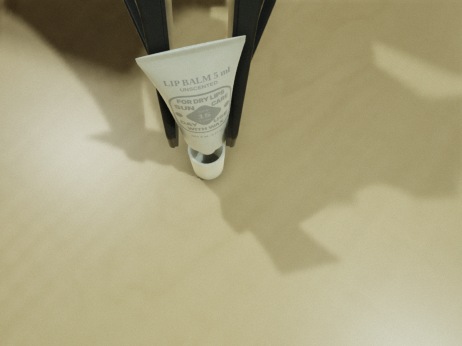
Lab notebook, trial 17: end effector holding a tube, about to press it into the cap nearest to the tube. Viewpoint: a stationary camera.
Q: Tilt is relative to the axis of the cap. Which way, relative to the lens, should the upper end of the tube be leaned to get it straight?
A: Away from the lens

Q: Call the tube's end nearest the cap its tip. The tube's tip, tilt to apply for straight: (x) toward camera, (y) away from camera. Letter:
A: x

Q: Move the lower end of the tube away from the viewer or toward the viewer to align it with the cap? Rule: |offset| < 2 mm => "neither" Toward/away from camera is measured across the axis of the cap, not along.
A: neither

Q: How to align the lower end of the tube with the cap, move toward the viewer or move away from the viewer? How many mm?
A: toward, 0.2 mm

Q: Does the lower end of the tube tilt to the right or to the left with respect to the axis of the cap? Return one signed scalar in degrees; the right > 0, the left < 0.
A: 1

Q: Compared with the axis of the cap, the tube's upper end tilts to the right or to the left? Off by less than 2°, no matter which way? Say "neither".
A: neither

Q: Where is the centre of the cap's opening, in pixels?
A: [206, 148]

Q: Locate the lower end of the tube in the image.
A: [207, 147]

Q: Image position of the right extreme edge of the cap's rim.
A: [222, 146]

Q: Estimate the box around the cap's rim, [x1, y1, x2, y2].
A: [190, 134, 222, 163]

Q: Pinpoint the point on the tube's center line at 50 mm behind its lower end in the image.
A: [197, 80]

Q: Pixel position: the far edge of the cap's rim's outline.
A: [204, 134]

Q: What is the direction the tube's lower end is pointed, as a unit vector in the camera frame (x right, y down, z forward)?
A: [-0.01, 0.28, 0.96]

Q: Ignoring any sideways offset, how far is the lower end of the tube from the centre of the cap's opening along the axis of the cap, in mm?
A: 0.9 mm

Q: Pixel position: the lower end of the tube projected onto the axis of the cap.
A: [206, 147]

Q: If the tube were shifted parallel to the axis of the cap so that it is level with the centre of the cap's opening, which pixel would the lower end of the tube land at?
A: [207, 148]

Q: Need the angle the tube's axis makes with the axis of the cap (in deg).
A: 4°
